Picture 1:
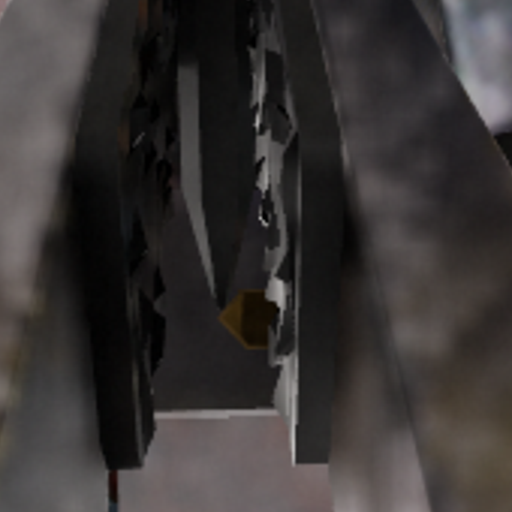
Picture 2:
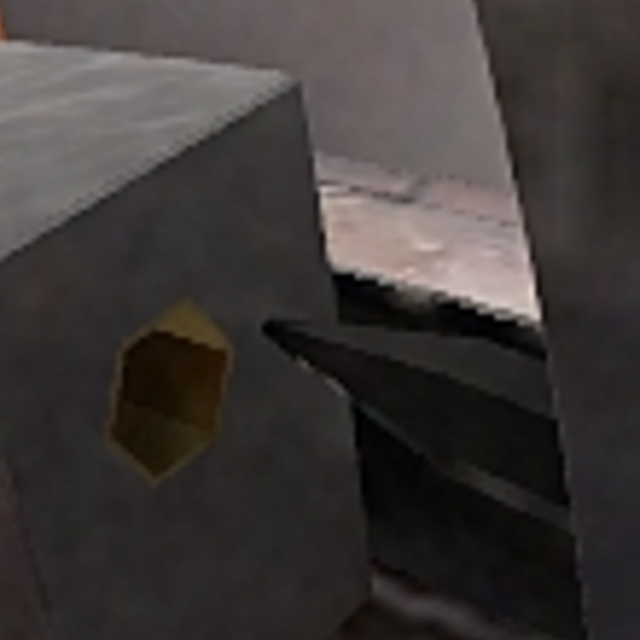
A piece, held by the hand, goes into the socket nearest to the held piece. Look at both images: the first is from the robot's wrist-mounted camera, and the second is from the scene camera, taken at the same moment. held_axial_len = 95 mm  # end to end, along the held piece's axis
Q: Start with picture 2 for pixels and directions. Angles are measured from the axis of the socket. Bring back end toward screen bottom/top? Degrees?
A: Toward screen top, 4°
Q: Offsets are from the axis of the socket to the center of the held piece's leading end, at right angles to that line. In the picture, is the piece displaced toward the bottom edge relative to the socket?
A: No
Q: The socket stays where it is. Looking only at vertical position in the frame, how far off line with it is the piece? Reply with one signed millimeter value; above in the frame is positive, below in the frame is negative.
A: +5.6 mm
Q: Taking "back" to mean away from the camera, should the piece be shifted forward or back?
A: forward
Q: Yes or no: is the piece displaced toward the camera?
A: No
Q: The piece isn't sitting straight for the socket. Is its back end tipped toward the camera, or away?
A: Away
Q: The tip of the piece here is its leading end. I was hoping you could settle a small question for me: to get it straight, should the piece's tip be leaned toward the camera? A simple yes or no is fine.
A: No
